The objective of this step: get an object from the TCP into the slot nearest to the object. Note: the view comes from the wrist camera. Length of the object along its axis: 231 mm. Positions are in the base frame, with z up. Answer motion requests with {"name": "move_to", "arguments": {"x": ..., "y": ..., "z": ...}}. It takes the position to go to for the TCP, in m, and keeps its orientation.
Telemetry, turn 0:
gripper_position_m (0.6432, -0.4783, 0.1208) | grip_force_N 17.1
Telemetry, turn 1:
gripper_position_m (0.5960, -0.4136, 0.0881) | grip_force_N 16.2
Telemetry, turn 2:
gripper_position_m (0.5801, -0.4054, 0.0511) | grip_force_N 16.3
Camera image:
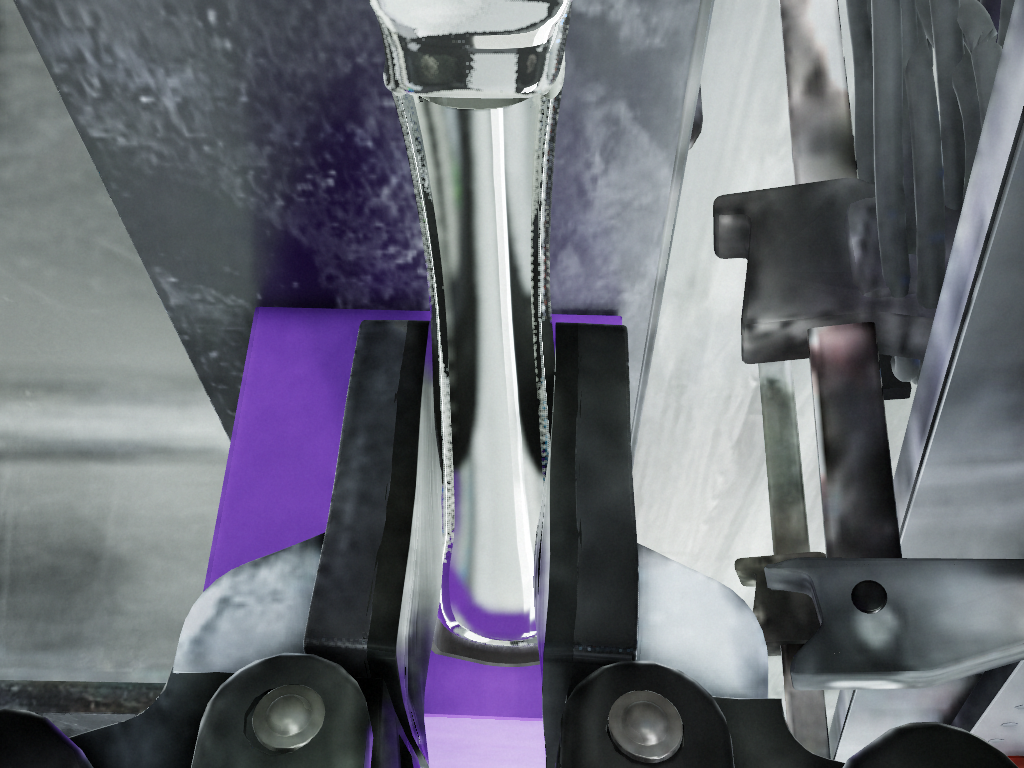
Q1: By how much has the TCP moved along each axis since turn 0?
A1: (-0.0631, 0.0729, -0.0697)
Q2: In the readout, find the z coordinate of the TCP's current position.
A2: 0.0511
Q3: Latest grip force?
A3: 16.3 N
